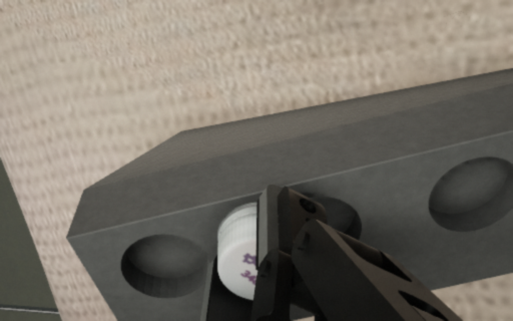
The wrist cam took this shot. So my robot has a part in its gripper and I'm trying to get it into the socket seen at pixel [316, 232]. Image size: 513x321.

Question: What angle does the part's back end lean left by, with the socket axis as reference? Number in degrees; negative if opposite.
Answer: 4
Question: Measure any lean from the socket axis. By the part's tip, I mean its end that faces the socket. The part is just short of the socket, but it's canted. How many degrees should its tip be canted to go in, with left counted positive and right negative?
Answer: +4°
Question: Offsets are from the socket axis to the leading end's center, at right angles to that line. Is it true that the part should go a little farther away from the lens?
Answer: Yes
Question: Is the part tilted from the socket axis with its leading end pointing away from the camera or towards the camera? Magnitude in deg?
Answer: Away, 1°
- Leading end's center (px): (260, 235)
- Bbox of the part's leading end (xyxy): [217, 201, 302, 266]
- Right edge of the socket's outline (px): (361, 225)
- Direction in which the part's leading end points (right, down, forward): [0.01, -0.55, 0.84]
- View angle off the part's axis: 42°
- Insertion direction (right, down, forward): [-0.06, -0.55, 0.83]
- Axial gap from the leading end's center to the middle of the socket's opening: 3.9 mm
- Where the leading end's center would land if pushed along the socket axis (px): (259, 228)
